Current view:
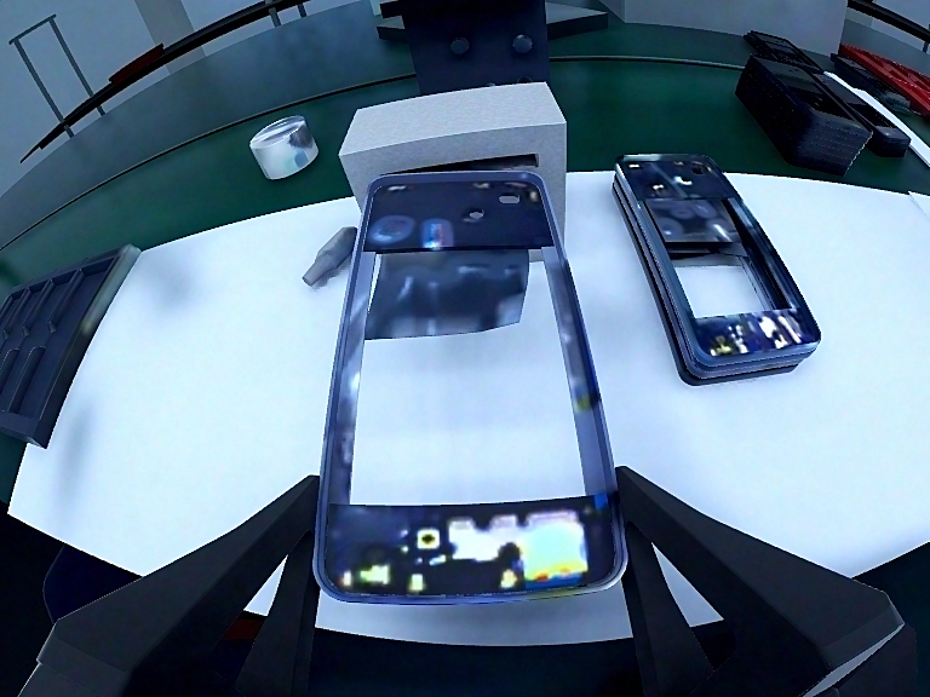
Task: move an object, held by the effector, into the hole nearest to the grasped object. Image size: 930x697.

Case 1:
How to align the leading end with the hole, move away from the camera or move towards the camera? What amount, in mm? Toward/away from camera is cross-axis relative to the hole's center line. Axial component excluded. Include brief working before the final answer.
Leading end at (455, 177), hole at (458, 169)
Gap along the axis ≈ 17.5 mm
Pushed straight in, it lands at (455, 157)
Its miss has a component of 11.5 px towards the camera
Scale that way ≈ 1.71 px/mm
Offset = 11.5 / 1.71 = 6.7 mm
Answer: 6.7 mm away
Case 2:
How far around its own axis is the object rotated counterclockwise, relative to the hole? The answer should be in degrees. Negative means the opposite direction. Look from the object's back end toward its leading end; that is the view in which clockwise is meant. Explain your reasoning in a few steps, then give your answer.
Across its leading end, its midline runs from (380, 181) to (531, 176)
Matched to the hole, that would run from (382, 189) to (531, 168)
So it's rolled about 8° clockwise
Answer: -8
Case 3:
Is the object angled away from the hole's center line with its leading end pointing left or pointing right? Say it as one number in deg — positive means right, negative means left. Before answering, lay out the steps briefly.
Leading end at (455, 177)
50 mm back along its center line: (458, 251)
If it were straight, that would be at (457, 251)
The difference has a component of 1.3 px right
At about 2.74 px/mm, that's 1.3 / 2.74 = 0.5 mm
Its back end leans asin(0.5 / 50) = 1° that way, so its leading end points left
Answer: -1
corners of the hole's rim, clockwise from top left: (379, 175), (538, 153), (539, 167), (383, 188)
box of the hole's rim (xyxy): [379, 153, 539, 188]
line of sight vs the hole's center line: 32°
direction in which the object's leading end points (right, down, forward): [-0.04, -0.83, 0.56]
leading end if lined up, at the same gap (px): (459, 189)
